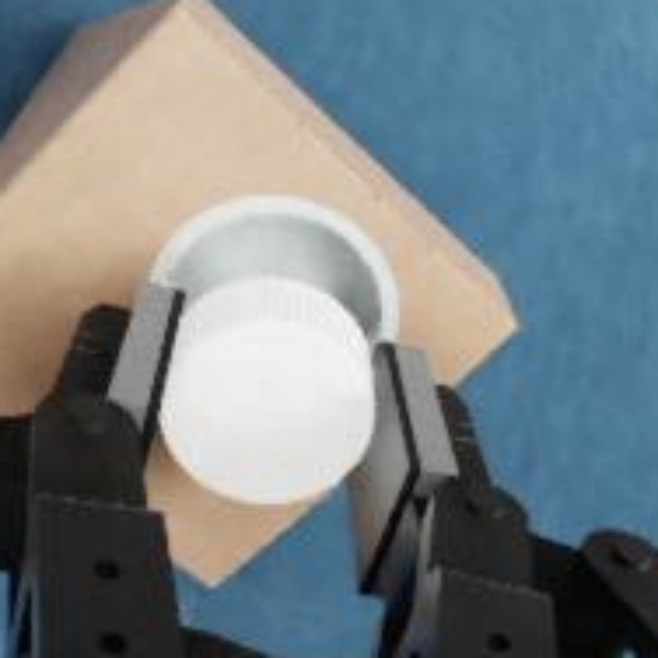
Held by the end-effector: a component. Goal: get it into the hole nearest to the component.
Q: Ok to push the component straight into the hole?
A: Yes. It's lined up and straight, so push it straight in.
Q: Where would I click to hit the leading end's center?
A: (267, 371)
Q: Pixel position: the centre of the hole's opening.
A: (271, 315)
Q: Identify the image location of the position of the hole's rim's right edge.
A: (381, 324)
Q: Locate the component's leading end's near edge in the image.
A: (274, 276)
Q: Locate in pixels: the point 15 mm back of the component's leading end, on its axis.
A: (266, 419)
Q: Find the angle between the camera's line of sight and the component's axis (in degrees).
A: 27 degrees
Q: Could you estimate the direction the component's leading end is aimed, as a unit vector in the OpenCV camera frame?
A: [-0.08, -0.19, 0.98]
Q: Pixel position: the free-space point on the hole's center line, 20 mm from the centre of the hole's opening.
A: (267, 370)
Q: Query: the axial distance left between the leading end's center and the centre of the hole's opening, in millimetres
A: 17.0 mm
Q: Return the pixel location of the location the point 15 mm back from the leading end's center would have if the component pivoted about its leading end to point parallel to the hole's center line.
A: (264, 420)
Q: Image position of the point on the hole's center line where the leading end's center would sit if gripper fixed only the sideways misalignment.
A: (268, 361)
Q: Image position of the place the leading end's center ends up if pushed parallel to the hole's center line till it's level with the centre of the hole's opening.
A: (271, 325)
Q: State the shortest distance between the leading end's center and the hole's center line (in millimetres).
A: 1.7 mm
